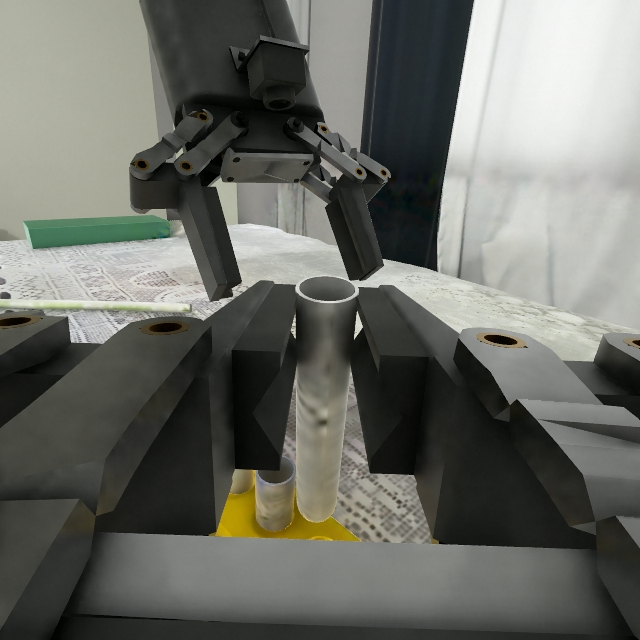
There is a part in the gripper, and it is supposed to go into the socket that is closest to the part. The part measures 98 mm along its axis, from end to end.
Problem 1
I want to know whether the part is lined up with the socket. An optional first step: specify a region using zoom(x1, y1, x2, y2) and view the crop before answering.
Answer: zoom(180, 340, 480, 640)
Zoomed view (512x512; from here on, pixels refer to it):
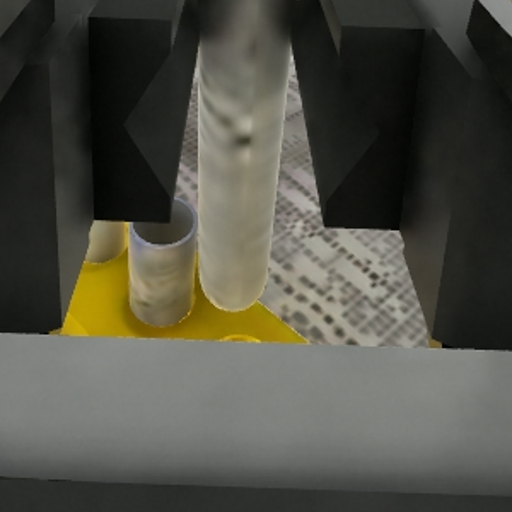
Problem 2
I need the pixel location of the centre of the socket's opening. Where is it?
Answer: [240, 367]
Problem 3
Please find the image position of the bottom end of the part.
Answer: [232, 287]
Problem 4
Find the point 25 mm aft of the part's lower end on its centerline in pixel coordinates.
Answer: [236, 217]
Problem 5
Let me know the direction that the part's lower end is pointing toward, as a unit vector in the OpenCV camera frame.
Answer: [-0.04, 0.86, 0.51]
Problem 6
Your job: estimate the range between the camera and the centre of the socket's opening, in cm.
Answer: 17.8 cm
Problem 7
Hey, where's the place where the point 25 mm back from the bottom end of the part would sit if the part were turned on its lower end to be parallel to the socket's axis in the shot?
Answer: [237, 205]
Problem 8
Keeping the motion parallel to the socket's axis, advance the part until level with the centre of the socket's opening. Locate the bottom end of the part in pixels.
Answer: [229, 340]
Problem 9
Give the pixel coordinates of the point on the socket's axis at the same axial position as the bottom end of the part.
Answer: [244, 314]
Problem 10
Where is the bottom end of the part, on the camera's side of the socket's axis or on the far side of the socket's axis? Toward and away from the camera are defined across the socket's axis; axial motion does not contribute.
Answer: Far side
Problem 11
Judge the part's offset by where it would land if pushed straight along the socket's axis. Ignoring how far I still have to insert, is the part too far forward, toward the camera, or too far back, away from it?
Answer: It's too far back.
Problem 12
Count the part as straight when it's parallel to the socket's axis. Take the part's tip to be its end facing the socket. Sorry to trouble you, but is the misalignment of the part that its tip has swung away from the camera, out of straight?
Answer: Yes
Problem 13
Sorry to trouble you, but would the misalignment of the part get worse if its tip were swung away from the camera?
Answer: Yes
